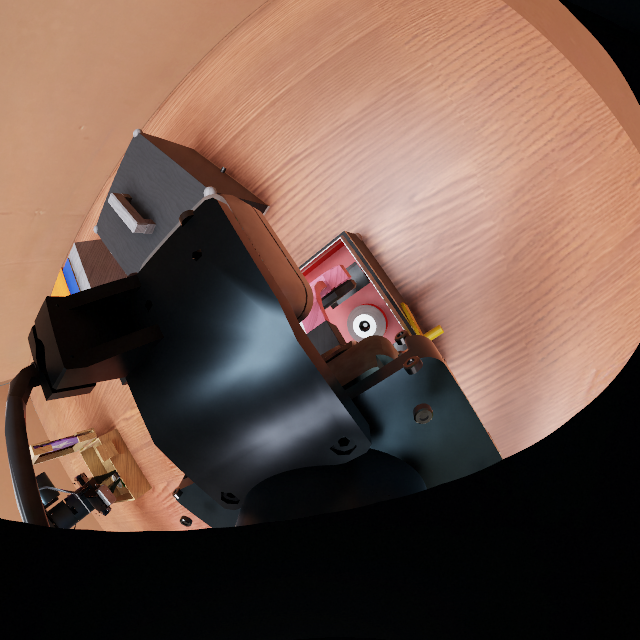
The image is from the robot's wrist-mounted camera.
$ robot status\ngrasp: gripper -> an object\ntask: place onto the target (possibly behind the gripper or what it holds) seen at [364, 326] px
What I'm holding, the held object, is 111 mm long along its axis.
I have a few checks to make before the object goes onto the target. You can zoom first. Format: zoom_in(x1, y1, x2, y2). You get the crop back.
zoom_in(270, 230, 440, 400)
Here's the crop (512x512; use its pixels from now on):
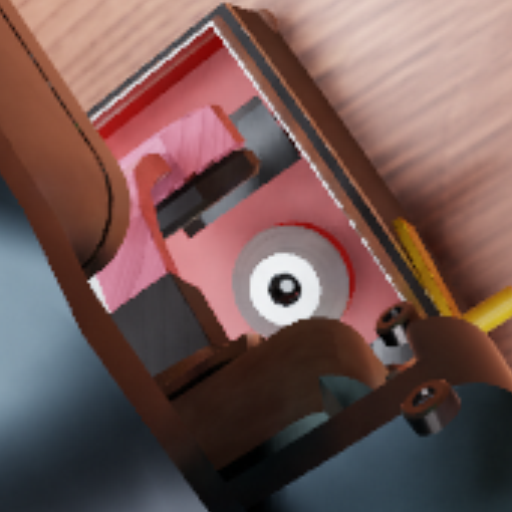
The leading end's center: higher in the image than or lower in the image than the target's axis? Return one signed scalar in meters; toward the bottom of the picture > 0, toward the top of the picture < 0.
0.000
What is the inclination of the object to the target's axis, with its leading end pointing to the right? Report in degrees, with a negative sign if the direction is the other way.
-9
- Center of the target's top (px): (284, 289)
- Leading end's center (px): (272, 299)
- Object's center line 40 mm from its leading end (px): (256, 330)
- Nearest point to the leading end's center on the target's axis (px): (271, 300)
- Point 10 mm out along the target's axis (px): (276, 295)
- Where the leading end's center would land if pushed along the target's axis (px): (286, 289)
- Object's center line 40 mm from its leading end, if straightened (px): (232, 331)
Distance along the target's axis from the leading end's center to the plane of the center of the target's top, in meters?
Can't tell exactly at this size: probably 0.000 to 0.024 m. A closer look would settle it.
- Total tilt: 9°
